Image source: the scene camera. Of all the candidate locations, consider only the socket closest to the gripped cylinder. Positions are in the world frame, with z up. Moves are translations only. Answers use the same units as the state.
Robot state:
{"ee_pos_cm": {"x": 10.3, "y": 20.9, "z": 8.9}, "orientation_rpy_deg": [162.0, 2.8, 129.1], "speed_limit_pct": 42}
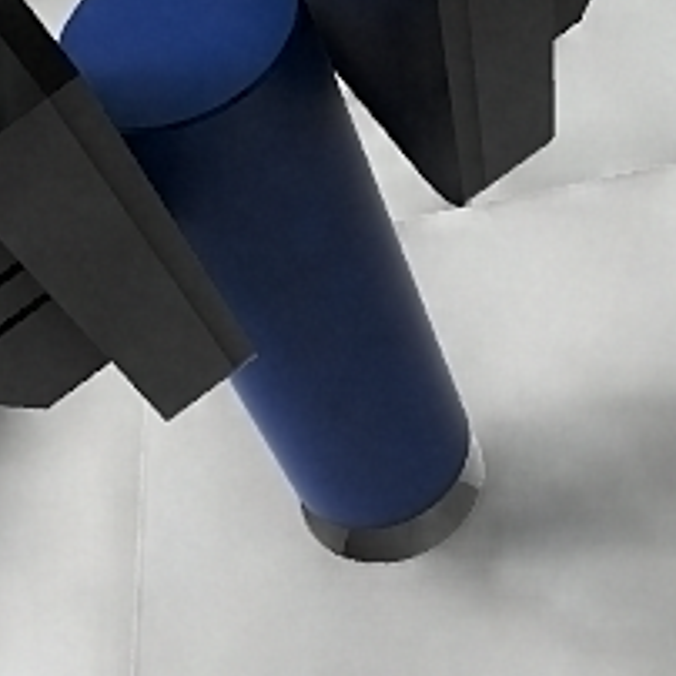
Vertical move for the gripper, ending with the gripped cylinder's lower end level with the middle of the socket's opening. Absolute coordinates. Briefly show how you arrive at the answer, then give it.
Now at {"x": 10.3, "y": 20.9, "z": 8.9}
Move by {"x": 0.0, "y": 0.0, "z": -0.9}
x: 10.3 + 0.0 = 10.3
y: 20.9 + 0.0 = 20.9
z: 8.9 - 0.9 = 8.0
Answer: {"x": 10.3, "y": 20.9, "z": 8.0}
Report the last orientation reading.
[162.0, 2.8, 129.1]
